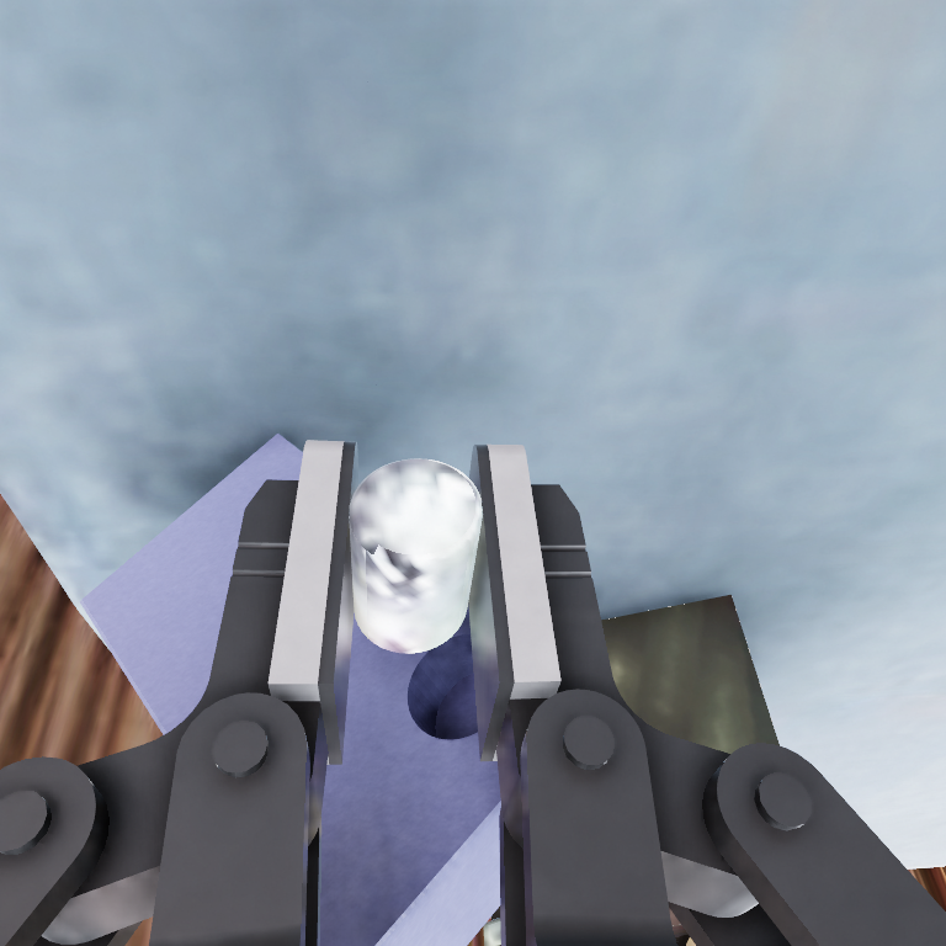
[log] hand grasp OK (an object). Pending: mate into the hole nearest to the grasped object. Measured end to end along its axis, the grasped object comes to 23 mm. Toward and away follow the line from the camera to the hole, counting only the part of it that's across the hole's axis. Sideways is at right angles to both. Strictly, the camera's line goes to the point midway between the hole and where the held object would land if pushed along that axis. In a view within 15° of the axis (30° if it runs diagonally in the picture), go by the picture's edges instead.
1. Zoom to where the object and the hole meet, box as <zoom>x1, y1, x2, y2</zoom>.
<zoom>210, 430, 600, 820</zoom>
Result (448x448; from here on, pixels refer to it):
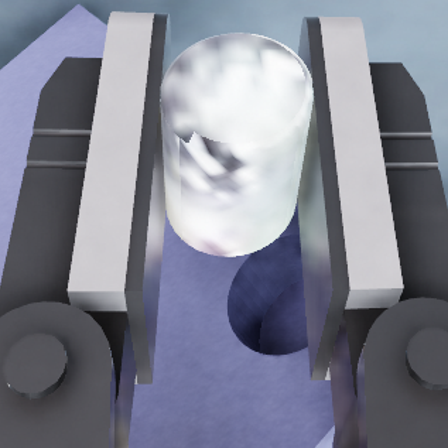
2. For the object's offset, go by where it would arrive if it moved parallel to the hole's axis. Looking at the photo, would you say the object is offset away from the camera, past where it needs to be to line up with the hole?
Yes
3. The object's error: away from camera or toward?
Away from the camera.
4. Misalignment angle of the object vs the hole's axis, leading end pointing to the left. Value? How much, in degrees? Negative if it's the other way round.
19
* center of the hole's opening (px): (286, 292)
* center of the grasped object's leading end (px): (231, 198)
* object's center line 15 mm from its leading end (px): (236, 130)
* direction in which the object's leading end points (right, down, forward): [-0.10, 0.65, 0.75]
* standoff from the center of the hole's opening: 22.1 mm
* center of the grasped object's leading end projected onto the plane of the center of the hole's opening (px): (286, 273)
